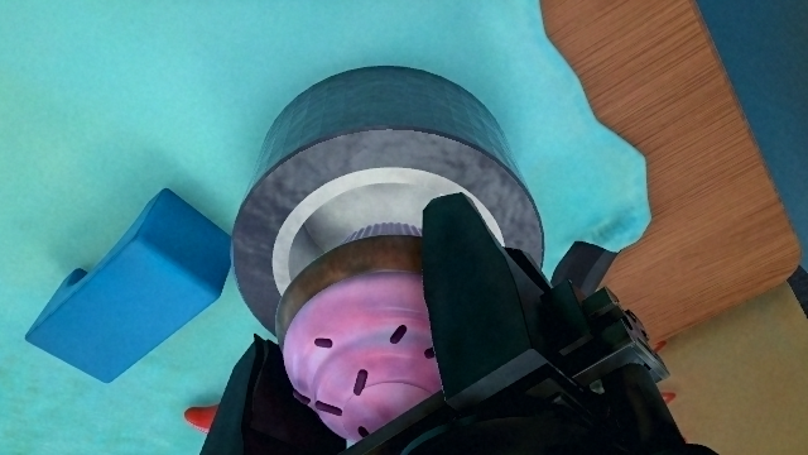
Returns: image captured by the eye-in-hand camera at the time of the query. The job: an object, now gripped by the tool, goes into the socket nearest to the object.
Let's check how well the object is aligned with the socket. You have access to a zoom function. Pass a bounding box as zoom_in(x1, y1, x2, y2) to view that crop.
zoom_in(230, 75, 610, 455)
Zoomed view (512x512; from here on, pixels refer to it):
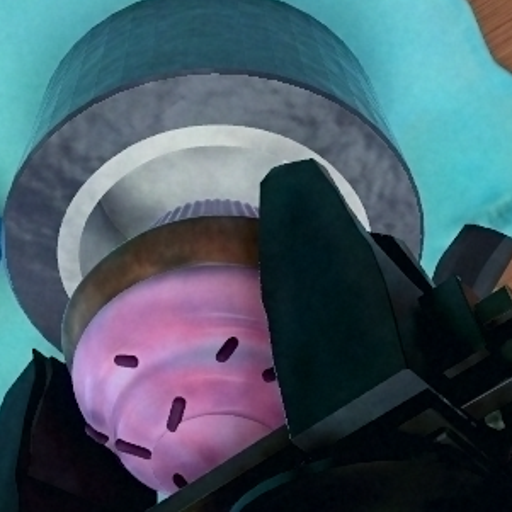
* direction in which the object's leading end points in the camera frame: [-0.03, -0.56, 0.83]
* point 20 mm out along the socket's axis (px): (218, 335)
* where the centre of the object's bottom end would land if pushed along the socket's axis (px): (216, 251)
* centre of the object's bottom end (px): (216, 261)
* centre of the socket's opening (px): (215, 262)
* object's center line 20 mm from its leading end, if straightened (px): (219, 335)
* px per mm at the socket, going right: 5.0
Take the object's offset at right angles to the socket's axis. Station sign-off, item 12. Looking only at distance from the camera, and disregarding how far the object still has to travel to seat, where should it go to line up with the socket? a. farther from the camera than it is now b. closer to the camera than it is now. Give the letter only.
a
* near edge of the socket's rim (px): (210, 145)
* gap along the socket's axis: 0.3 cm
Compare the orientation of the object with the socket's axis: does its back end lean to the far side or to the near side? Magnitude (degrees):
1° to the near side
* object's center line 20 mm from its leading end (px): (218, 333)
